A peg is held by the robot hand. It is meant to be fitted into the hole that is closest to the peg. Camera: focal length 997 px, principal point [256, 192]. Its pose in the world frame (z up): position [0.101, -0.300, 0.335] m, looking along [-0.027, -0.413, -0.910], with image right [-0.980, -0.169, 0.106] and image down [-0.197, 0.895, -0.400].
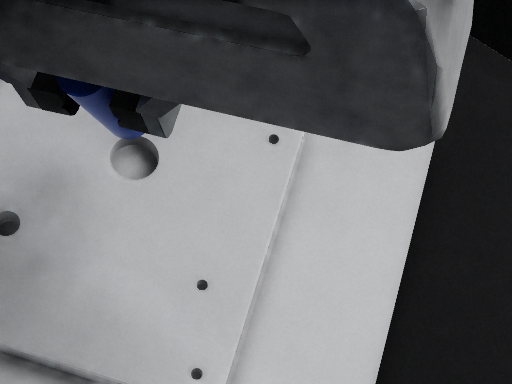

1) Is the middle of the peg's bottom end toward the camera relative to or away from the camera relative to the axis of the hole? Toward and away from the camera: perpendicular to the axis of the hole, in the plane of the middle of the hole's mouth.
Toward
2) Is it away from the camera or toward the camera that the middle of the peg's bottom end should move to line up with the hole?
Away
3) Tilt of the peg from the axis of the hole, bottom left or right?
Right
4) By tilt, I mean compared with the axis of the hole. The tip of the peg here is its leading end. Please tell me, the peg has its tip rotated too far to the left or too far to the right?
Too far to the right.
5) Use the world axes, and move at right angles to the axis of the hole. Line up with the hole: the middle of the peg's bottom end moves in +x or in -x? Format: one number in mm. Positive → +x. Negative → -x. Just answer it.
-0.8
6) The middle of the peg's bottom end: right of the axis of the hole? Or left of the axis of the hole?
Left
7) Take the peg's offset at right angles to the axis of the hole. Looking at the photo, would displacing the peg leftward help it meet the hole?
No
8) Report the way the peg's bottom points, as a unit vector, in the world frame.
[-0.21, -0.25, -0.94]
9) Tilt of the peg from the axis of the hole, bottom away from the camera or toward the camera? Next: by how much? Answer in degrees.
12° away
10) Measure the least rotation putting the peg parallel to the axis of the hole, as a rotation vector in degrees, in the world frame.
[15, -12, 0]
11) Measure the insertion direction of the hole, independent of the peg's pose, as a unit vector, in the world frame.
[0.00, 0.00, -1.00]
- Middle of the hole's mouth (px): [134, 157]
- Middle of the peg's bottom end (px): [130, 115]
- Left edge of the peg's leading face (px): [106, 117]
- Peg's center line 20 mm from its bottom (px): [112, 98]
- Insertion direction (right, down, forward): [-0.11, 0.40, 0.91]
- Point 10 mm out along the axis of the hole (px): [133, 144]
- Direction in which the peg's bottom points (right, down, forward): [0.15, 0.19, 0.97]
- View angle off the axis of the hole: 26°
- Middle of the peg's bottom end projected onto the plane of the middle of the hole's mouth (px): [130, 160]
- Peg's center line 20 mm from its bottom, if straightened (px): [129, 84]
